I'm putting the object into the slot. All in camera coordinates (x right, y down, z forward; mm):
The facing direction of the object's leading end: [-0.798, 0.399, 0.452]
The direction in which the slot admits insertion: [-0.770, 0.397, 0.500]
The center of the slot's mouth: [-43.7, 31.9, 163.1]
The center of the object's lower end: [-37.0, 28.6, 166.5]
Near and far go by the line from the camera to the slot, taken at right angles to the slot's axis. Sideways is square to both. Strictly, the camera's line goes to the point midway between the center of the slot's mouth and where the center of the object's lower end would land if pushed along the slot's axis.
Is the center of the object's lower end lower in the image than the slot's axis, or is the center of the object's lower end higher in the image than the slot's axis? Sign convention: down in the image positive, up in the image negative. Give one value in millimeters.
0

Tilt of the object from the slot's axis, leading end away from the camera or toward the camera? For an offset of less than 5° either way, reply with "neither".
neither

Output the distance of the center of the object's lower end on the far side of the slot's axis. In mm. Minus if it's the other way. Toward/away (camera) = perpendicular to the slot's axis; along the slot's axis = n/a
7
